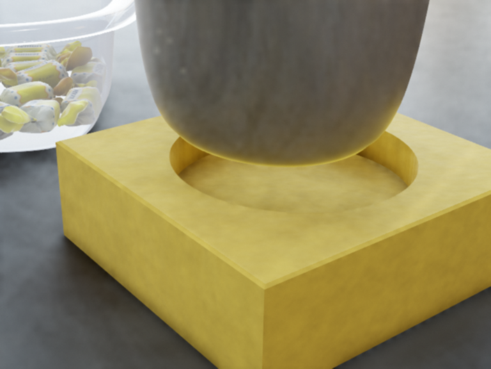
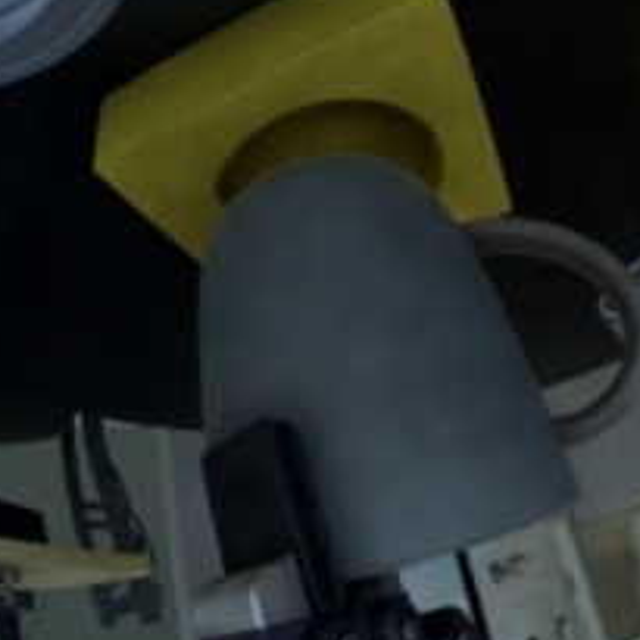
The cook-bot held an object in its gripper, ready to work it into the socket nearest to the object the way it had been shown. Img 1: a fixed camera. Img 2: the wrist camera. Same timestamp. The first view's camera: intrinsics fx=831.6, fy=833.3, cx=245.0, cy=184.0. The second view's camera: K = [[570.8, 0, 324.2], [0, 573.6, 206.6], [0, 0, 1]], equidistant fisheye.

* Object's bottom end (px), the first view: (272, 121)
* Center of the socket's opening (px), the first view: (292, 154)
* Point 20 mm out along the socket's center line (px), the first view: (295, 95)
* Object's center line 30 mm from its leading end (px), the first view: (278, 29)
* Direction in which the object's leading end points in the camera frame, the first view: [-0.05, 0.88, 0.48]
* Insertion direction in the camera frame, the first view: [-0.01, 0.90, 0.44]
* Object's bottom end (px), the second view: (319, 222)
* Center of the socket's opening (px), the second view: (333, 194)
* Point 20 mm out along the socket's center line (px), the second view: (346, 240)
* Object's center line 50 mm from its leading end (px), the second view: (358, 365)
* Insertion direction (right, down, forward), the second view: [-0.20, -0.74, 0.64]
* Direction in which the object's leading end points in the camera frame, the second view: [-0.22, -0.77, 0.60]
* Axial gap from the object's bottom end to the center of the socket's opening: 11.7 mm
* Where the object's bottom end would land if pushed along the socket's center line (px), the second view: (312, 196)
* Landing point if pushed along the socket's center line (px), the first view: (271, 156)
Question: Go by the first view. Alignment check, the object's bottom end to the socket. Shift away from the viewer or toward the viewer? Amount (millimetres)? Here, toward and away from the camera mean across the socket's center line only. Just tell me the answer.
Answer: Away, 1.5 mm
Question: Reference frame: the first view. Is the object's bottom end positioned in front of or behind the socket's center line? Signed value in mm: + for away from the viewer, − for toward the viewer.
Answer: -1.5
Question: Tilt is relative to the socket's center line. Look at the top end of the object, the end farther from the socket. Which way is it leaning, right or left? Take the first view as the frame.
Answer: Right
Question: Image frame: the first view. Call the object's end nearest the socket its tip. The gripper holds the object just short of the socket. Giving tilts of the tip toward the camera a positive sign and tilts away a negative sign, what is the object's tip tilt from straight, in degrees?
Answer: -3°
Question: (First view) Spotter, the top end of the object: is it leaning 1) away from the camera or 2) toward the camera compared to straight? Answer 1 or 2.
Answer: 2
